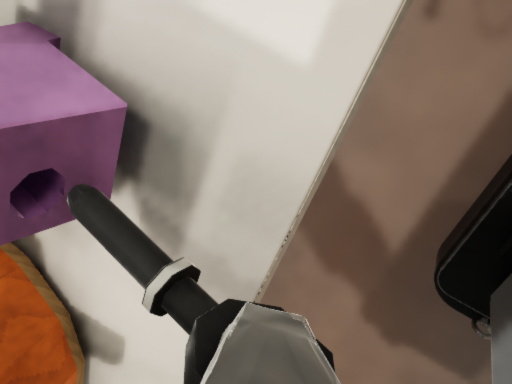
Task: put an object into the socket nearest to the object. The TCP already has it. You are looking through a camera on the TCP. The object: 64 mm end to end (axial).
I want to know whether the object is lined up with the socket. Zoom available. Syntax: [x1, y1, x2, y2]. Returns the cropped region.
[0, 50, 270, 320]
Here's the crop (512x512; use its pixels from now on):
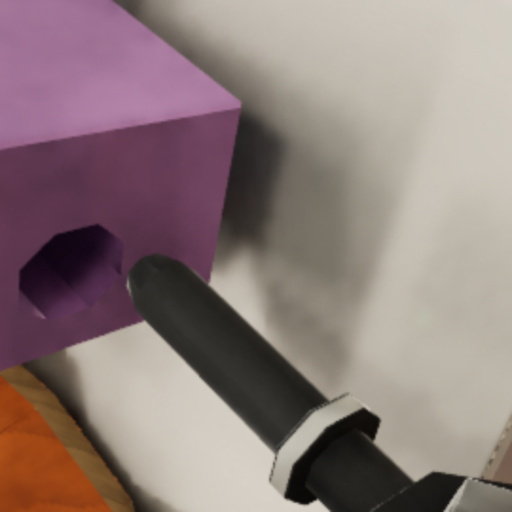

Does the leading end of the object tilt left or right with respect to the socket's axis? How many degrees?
0°

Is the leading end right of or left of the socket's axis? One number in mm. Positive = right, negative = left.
6

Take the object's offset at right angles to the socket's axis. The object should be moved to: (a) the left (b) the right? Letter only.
a

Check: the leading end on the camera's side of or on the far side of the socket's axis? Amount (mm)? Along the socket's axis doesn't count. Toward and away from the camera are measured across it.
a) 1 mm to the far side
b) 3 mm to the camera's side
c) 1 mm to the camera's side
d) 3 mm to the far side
b

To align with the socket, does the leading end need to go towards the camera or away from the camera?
away
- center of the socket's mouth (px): (72, 273)
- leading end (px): (145, 270)
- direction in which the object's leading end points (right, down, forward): [-0.72, -0.56, 0.41]
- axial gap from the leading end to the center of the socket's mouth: 9 mm
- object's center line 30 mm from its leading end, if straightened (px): (324, 444)
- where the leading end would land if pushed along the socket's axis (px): (99, 225)
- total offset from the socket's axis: 7 mm
